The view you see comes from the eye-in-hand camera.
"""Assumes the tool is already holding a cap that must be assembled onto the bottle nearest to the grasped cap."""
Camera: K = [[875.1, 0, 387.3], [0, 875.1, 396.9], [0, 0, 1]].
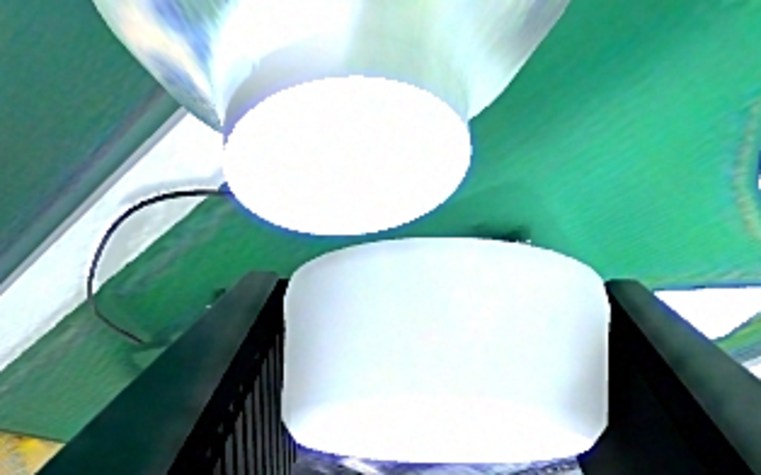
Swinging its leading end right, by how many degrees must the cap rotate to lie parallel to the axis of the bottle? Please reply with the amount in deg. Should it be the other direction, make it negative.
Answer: -7.6

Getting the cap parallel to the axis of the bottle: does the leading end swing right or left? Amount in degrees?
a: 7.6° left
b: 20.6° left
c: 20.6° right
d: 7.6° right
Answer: a

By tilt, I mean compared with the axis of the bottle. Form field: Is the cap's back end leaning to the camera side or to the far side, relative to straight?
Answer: The back end leans 11.1° to the far side.

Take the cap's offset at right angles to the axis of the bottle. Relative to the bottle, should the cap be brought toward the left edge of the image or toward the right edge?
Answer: It should be brought toward the left edge.

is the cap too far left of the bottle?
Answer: no

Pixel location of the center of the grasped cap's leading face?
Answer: x=444, y=295

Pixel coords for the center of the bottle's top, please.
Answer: x=347, y=165

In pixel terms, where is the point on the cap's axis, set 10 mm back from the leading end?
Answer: x=443, y=382

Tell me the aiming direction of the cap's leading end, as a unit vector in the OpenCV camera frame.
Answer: [0.03, -0.98, 0.19]

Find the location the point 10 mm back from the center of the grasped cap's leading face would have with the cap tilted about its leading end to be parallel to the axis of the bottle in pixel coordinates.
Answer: x=455, y=376

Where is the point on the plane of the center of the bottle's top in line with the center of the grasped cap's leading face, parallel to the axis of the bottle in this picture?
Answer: x=426, y=155
